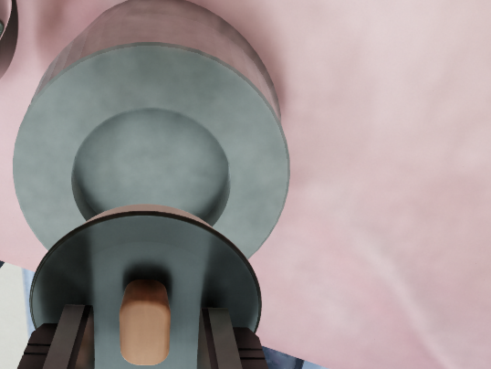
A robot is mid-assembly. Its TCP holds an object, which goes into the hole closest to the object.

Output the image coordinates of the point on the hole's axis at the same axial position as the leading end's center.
(144, 317)

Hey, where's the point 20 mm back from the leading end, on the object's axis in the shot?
(144, 329)

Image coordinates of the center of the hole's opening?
(150, 185)

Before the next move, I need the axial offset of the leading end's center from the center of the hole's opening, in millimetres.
79.6 mm

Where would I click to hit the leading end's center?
(146, 282)

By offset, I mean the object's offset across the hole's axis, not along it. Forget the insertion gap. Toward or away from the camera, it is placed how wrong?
Too much toward the camera

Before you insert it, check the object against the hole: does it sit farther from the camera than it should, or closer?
Closer

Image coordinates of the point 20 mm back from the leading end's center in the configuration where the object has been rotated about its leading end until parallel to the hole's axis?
(144, 329)

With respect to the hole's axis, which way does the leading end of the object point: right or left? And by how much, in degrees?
Left, 1°

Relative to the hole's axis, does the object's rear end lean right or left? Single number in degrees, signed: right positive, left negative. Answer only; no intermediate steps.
1

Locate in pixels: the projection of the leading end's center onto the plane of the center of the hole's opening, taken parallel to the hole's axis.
(152, 155)

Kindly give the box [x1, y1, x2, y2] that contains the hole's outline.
[71, 107, 230, 251]

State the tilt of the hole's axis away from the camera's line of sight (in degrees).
28°

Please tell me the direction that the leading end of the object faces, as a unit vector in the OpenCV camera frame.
[0.01, -0.63, 0.78]
